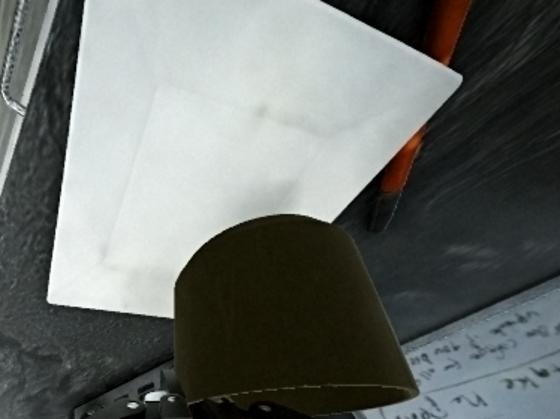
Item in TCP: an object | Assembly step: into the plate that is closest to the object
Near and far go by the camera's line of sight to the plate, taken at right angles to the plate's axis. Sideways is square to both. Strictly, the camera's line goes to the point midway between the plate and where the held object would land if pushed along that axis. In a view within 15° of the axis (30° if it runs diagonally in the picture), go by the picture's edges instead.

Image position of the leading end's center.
(250, 263)
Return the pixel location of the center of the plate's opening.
(207, 214)
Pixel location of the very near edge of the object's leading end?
(229, 225)
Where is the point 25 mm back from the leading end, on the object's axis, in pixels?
(257, 297)
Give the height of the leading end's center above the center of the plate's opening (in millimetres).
28
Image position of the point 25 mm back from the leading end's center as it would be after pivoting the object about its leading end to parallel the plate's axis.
(266, 290)
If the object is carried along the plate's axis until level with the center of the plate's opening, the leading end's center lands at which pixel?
(236, 236)
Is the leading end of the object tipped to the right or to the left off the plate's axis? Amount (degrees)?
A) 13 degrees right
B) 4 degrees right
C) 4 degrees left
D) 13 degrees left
A
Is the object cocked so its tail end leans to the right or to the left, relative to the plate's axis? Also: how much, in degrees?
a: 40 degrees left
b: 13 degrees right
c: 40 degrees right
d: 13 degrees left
d
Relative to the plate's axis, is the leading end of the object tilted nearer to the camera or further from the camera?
Nearer
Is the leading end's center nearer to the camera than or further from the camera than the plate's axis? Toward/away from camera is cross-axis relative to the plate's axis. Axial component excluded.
Further
